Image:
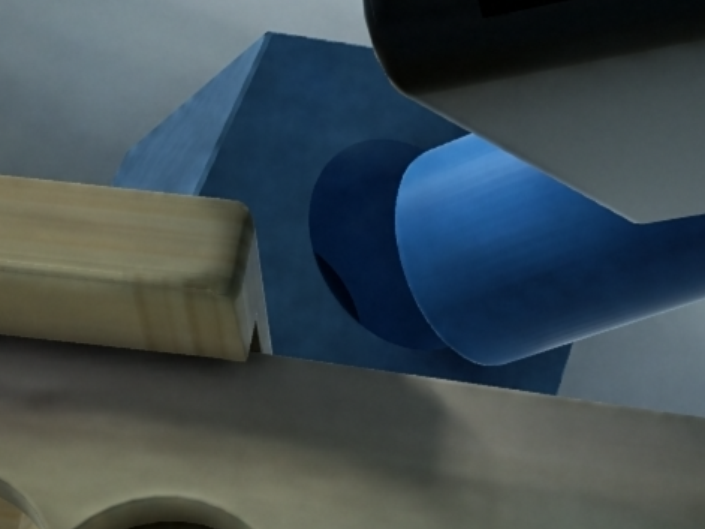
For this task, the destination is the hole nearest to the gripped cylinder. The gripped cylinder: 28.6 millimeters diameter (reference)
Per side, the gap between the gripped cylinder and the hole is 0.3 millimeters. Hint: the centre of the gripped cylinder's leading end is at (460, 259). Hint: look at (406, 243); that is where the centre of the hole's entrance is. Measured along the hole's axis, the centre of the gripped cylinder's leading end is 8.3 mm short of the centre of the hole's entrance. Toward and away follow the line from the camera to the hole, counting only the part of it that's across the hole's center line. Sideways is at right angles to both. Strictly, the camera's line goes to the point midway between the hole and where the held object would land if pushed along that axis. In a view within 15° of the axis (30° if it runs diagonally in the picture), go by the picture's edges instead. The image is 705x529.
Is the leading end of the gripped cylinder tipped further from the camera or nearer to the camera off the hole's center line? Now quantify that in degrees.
Nearer, 16.4°
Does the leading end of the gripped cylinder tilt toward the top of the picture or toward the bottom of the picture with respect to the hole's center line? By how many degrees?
Up, 9.9°
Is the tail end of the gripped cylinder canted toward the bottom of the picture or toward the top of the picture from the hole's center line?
Down
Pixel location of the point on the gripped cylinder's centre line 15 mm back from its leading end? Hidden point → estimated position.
(557, 224)
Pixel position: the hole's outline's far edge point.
(477, 199)
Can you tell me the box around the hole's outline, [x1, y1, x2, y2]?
[309, 139, 497, 349]
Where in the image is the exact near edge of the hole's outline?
(329, 289)
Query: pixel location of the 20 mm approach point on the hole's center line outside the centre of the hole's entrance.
(494, 186)
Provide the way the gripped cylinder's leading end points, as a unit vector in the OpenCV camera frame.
[-0.82, 0.29, 0.50]
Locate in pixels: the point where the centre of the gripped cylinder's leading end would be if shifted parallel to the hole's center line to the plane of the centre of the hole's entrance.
(424, 281)
